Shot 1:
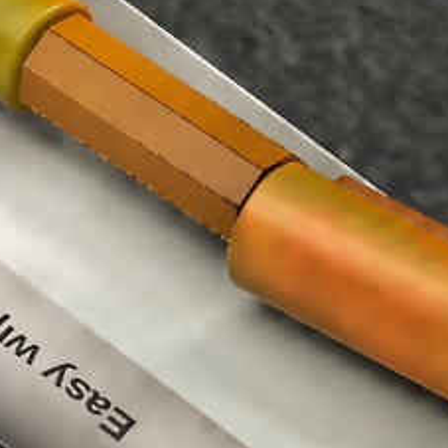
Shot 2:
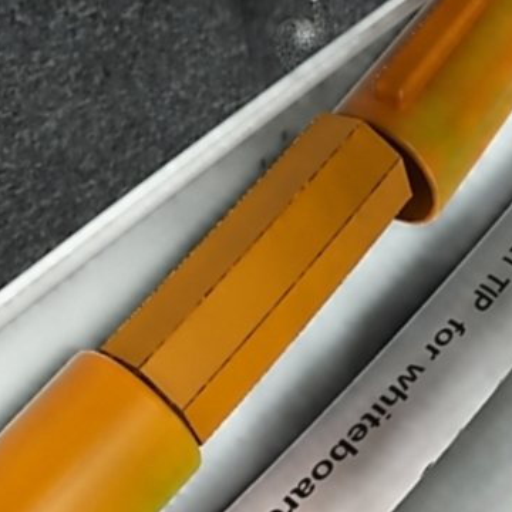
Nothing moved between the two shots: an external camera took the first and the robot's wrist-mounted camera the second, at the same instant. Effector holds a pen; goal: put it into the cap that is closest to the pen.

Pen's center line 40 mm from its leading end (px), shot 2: x=114, y=436
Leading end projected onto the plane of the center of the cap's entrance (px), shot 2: x=369, y=149
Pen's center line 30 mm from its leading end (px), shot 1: x=89, y=84
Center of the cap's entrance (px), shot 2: x=378, y=172
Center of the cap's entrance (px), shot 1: x=268, y=224
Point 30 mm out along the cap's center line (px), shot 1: x=73, y=120
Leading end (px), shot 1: x=270, y=204
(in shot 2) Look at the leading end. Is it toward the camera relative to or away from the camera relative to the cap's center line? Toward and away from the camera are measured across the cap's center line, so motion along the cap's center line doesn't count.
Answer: Toward
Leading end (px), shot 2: x=358, y=163
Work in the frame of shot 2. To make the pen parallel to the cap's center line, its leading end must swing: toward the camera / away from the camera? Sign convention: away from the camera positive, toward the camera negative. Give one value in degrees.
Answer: -4.9
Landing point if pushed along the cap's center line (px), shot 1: x=285, y=212
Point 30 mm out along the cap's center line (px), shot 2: x=208, y=369
